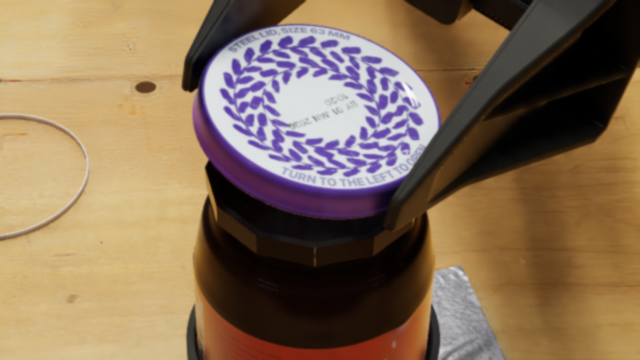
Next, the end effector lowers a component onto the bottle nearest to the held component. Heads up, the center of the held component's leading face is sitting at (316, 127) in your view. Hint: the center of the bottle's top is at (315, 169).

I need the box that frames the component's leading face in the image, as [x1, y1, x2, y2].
[192, 45, 437, 220]
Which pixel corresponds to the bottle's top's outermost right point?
(425, 172)
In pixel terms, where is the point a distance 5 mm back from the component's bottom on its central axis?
(320, 113)
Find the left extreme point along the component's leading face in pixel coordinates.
(192, 108)
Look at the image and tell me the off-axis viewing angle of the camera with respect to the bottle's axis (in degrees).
48
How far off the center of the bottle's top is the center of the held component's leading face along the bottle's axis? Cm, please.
1.5 cm
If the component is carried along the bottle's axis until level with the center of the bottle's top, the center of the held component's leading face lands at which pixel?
(315, 168)
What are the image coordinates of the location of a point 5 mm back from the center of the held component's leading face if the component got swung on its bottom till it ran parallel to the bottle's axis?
(316, 113)
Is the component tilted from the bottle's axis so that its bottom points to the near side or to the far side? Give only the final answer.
Far side
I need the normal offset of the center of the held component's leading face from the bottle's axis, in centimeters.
0.0
